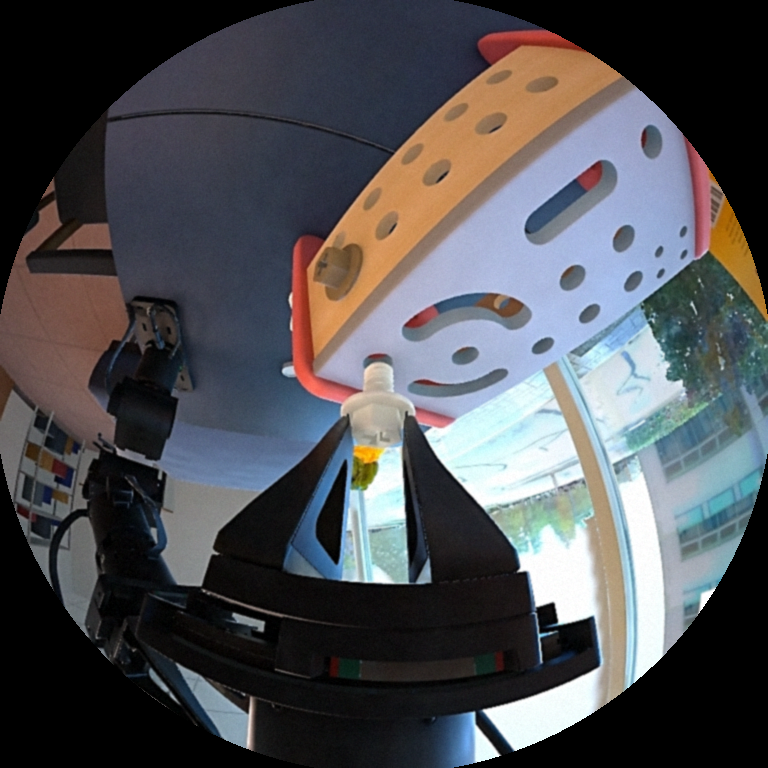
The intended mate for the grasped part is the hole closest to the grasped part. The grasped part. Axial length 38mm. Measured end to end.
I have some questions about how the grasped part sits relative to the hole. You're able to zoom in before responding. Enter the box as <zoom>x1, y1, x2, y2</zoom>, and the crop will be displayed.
<zoom>300, 330, 440, 470</zoom>
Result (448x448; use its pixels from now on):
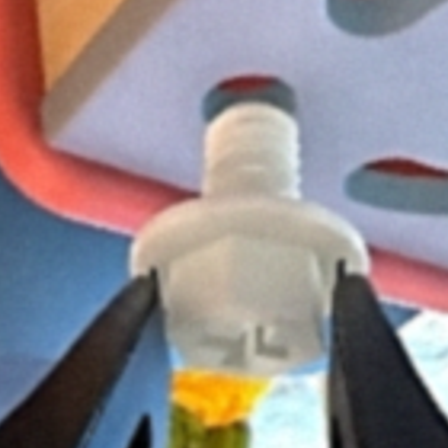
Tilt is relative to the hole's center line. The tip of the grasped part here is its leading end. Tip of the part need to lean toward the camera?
Yes
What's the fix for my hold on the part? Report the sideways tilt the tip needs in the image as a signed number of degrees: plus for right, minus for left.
-6°
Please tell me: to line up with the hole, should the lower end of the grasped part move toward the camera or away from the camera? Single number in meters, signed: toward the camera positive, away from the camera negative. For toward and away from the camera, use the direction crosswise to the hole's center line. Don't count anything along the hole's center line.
-0.0004
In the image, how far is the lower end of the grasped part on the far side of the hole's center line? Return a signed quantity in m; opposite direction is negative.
-0.0004
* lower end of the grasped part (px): (255, 124)
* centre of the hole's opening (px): (248, 106)
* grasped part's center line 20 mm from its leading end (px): (252, 231)
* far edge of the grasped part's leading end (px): (257, 150)
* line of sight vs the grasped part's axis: 49°
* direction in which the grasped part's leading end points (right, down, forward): [0.01, -0.79, 0.61]
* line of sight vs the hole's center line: 53°
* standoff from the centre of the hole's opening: 0.0040 m
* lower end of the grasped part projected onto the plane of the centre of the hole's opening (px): (252, 104)
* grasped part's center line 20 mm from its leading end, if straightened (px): (269, 237)
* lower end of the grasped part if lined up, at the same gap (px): (251, 126)
